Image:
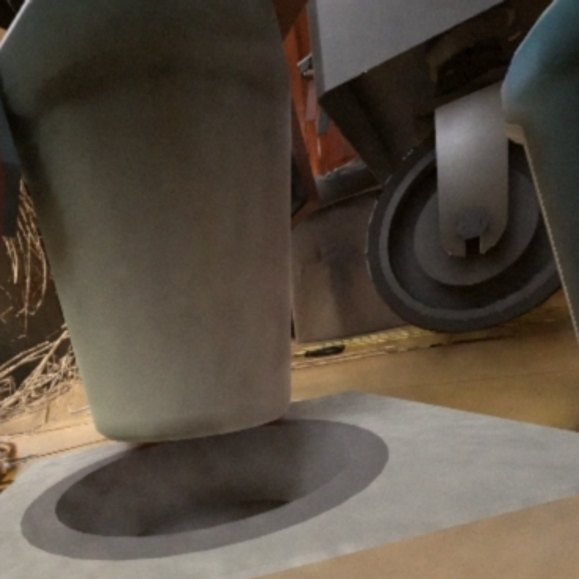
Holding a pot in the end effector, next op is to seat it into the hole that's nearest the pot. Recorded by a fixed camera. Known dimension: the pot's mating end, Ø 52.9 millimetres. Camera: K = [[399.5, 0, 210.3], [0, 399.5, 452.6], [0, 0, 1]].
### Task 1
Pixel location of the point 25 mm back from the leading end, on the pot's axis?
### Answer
(181, 323)

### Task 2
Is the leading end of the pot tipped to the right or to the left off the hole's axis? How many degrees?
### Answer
4.3° left

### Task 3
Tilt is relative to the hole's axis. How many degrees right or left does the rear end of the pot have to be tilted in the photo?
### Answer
4.3° left.

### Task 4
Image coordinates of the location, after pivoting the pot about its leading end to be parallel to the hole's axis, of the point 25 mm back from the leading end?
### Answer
(173, 324)

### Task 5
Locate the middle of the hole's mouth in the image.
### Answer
(201, 465)

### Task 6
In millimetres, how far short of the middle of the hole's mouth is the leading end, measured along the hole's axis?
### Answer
4 mm

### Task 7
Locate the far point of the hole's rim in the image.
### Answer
(195, 435)

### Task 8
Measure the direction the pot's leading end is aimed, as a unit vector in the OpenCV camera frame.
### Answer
[0.13, 0.97, 0.22]

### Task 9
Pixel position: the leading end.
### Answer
(194, 422)

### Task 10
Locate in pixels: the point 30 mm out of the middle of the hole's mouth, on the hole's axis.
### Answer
(168, 309)

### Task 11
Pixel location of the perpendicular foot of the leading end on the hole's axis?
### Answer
(197, 446)

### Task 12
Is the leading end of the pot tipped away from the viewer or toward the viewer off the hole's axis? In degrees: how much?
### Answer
2.5° toward

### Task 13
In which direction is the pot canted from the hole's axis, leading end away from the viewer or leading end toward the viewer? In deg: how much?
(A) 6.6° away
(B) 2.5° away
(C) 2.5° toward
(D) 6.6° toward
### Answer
C

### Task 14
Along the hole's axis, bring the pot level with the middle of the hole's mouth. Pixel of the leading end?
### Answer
(197, 436)

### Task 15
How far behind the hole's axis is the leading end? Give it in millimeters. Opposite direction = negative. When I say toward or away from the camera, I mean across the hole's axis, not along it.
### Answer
27

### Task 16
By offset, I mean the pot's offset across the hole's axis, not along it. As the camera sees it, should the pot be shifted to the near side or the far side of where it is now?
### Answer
the near side

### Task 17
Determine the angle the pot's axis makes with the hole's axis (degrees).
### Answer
5.0
